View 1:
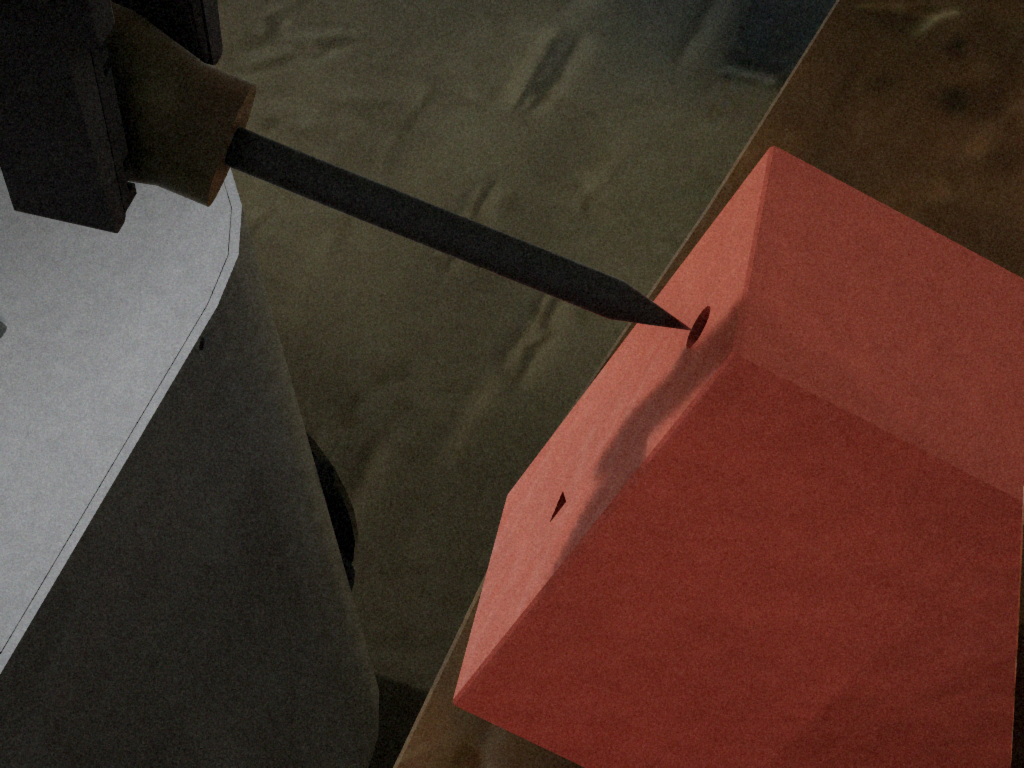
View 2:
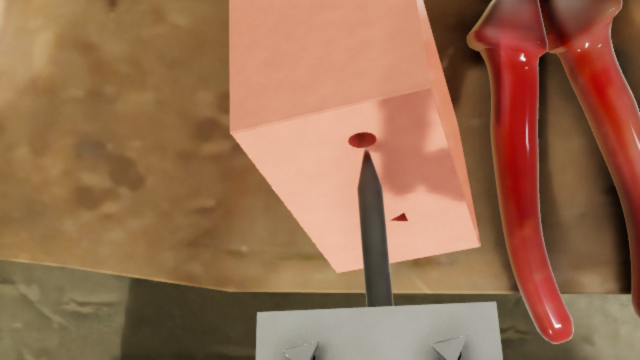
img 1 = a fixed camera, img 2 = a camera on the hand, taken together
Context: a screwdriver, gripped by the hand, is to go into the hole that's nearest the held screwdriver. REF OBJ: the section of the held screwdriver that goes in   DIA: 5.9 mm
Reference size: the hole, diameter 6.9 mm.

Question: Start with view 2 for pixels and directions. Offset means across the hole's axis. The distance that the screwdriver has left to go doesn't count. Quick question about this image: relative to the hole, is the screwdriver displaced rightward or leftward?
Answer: It's displaced rightward.

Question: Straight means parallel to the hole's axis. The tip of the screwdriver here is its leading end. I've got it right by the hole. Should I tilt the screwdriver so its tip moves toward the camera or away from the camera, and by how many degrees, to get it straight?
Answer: Tip away from the camera, 10°

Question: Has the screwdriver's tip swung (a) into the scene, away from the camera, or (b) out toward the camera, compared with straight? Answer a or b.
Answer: b

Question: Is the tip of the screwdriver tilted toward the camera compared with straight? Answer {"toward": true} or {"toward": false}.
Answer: {"toward": true}
